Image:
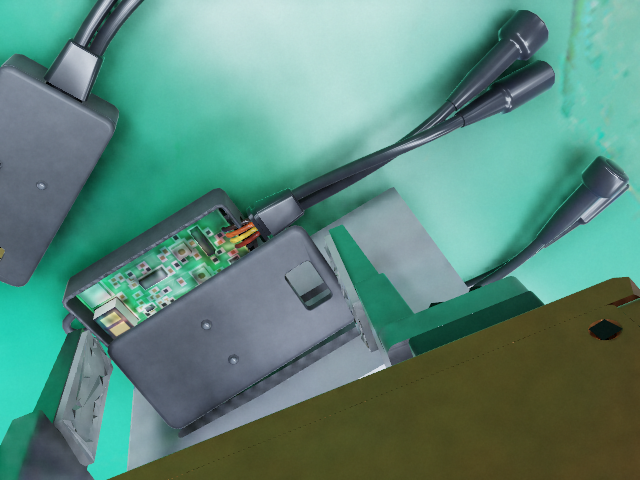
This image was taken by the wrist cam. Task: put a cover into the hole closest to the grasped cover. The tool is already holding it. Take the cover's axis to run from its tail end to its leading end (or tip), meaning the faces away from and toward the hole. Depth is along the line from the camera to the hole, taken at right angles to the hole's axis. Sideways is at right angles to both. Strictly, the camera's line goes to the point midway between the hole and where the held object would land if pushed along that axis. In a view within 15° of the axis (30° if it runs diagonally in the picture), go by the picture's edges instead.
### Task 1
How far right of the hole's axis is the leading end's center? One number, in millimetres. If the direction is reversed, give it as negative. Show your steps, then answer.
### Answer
Leading end at [267, 375], hole at [273, 381]
Gap along the axis ≈ 2.7 mm
Pushed straight in, it lands at [272, 380]
Its miss has a component of 0.1 px left
Scale that way ≈ 3.36 px/mm
Offset = 0.1 / 3.36 = 0.0 mm
Answer: 0.0
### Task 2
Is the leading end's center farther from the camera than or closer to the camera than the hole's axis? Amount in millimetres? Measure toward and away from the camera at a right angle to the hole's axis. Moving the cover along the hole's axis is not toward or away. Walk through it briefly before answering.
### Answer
Leading end at [267, 375], hole at [273, 381]
Gap along the axis ≈ 2.7 mm
Pushed straight in, it lands at [272, 380]
Its miss has a component of 1.1 px farther from the camera
Scale that way ≈ 2.07 px/mm
Offset = 1.1 / 2.07 = 0.5 mm
Answer: Farther, 0.5 mm
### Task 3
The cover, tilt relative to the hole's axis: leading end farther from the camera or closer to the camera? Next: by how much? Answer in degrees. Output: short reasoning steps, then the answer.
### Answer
If it were straight, the cover would be seen about 52° from end-on
It's seen about 65° from end-on
Its tail end leans 65 - 52 = 13° farther from the camera, so its leading end points closer to the camera
Answer: Closer, 13°
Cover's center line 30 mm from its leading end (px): [209, 299]
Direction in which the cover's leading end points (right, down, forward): [0.53, 0.79, 0.30]
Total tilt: 14°
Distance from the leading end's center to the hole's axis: 0.5 mm
